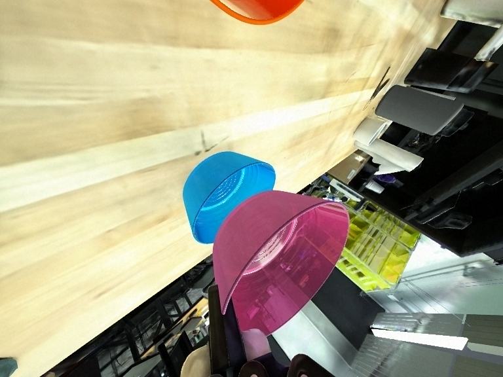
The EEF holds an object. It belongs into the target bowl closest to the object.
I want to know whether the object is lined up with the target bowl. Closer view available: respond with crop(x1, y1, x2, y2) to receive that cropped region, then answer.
crop(110, 80, 350, 320)
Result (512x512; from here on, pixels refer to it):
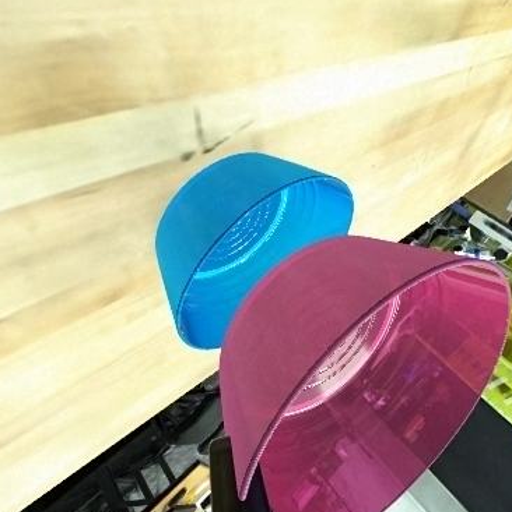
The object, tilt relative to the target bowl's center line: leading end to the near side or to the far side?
far side
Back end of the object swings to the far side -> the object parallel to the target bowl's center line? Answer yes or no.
yes
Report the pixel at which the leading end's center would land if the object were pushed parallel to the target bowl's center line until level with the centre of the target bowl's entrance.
(260, 267)
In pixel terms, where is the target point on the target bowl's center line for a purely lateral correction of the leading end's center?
(333, 327)
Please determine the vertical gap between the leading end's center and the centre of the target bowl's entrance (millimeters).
43.9 mm
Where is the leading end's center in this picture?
(320, 330)
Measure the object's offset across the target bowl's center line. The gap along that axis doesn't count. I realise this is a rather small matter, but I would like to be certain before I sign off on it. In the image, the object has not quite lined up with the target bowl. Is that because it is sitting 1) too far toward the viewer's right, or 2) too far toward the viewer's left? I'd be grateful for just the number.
2
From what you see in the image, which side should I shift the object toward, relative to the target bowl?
The right
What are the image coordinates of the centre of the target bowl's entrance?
(277, 270)
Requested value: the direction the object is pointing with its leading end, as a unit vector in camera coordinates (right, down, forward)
[-0.53, -0.38, 0.76]
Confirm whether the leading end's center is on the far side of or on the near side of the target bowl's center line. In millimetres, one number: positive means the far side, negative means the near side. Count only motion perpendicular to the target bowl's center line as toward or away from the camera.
-15.5
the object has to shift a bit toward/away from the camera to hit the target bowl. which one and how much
away, 15.5 mm
